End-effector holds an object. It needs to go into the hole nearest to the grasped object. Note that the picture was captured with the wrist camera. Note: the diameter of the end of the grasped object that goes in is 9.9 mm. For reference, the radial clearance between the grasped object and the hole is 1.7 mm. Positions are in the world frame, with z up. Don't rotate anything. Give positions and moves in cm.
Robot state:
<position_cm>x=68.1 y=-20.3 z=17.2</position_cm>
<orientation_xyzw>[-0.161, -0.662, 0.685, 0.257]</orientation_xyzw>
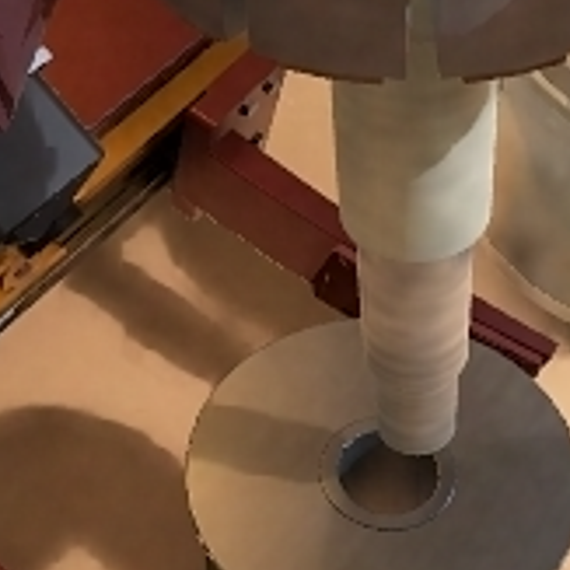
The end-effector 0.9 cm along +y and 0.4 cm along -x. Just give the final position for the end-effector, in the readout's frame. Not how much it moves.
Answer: x=67.7 y=-19.4 z=17.2
